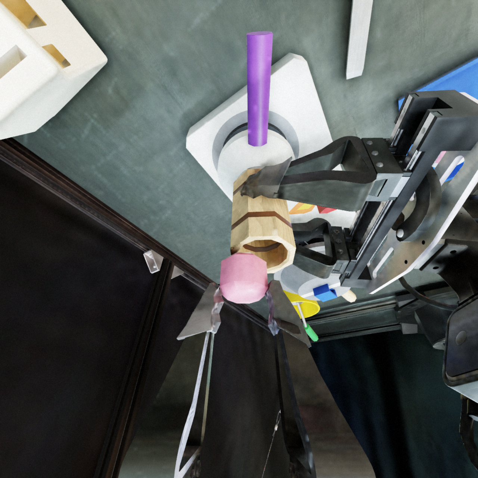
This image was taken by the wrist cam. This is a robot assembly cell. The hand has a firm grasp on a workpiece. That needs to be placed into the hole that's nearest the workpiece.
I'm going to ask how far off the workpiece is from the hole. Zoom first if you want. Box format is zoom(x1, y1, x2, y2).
zoom(160, 200, 300, 340)
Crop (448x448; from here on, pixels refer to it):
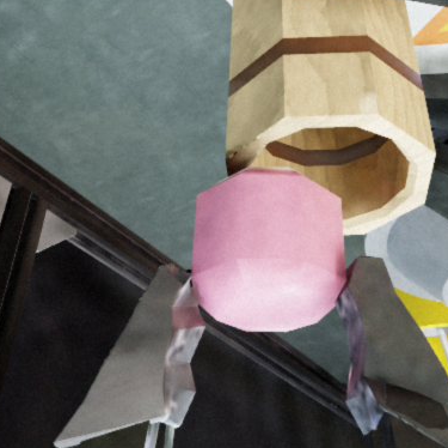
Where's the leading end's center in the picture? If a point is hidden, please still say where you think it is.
(268, 190)
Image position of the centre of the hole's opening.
(328, 182)
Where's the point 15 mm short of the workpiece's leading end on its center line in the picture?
(267, 261)
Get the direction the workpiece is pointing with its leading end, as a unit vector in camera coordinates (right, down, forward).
[0.02, -0.82, 0.58]
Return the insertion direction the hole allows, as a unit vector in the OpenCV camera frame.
[0.01, -0.75, 0.66]
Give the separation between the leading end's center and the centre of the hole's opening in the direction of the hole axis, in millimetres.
6.3
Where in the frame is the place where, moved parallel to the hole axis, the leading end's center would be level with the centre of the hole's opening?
(267, 165)
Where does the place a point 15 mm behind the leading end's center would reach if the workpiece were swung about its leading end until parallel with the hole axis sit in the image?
(268, 257)
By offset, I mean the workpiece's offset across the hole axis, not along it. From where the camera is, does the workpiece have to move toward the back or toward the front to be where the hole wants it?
back
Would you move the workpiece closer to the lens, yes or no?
No
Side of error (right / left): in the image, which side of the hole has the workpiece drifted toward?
Left
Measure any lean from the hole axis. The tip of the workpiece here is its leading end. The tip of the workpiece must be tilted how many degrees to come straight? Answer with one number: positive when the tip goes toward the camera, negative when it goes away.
-5.9°
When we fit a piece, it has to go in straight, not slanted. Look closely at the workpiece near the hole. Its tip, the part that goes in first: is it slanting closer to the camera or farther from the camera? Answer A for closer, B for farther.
A
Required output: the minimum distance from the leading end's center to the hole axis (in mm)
14.1
